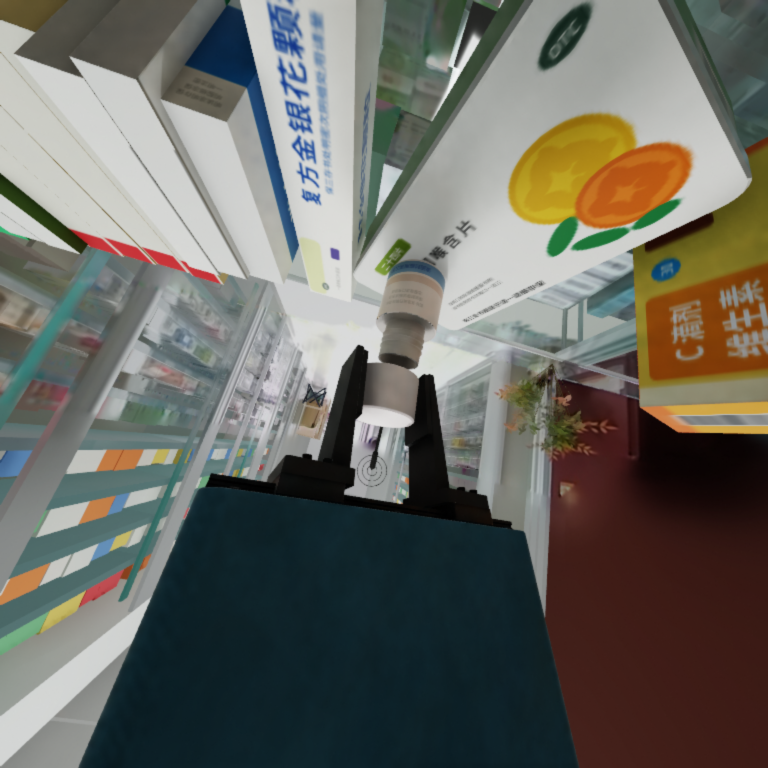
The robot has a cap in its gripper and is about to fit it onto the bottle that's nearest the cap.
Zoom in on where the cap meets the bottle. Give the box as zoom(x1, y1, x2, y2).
zoom(330, 330, 430, 430)
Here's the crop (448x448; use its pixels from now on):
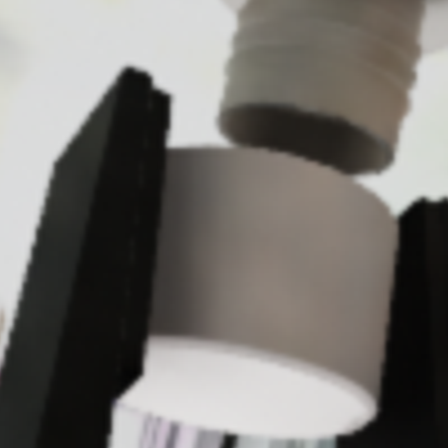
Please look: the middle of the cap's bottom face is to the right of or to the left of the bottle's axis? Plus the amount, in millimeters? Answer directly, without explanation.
5 mm left
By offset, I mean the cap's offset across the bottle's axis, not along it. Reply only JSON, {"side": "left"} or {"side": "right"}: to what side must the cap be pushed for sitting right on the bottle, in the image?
{"side": "right"}
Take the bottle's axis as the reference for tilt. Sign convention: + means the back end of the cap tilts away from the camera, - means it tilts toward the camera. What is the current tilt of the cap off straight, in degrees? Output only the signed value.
-7
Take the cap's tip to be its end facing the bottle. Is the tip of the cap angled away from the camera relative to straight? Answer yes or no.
yes
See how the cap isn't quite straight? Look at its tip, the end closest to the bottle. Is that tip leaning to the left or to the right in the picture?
Left
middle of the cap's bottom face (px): [254, 213]
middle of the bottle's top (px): [304, 142]
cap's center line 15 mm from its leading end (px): [236, 313]
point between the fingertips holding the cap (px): [261, 186]
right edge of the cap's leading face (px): [396, 238]
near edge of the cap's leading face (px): [265, 148]
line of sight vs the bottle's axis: 69°
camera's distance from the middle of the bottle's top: 16.6 cm
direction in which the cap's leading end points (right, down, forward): [0.16, -0.91, 0.38]
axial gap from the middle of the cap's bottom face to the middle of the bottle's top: 12 mm
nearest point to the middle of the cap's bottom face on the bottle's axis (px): [286, 221]
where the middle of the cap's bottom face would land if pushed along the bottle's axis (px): [272, 134]
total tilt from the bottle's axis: 8°
